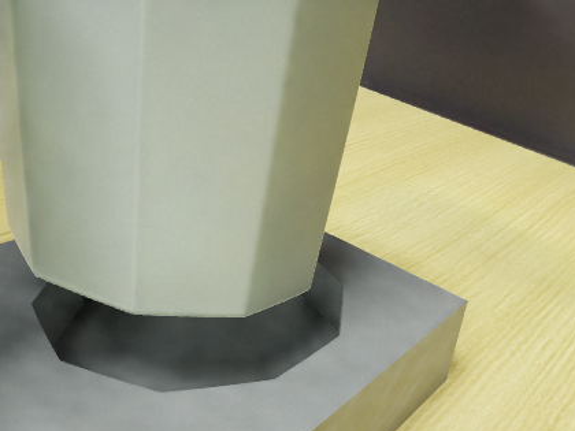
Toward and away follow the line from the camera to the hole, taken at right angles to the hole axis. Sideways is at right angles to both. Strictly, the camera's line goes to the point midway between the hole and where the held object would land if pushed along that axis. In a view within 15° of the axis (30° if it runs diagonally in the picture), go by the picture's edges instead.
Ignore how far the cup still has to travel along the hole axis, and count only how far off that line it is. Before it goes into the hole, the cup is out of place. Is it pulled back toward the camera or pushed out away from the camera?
Pushed out
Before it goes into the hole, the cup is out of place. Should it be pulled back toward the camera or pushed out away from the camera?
Pulled back
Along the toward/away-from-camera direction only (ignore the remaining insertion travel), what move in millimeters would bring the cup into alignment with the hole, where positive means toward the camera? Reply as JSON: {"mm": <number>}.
{"mm": 8.0}
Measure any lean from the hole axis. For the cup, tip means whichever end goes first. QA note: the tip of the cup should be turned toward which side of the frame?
Right
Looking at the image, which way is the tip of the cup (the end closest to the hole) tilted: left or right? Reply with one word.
left
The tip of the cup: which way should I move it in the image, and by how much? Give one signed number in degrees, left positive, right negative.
-7°
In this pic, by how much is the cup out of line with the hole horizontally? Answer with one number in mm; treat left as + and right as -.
+5.6 mm
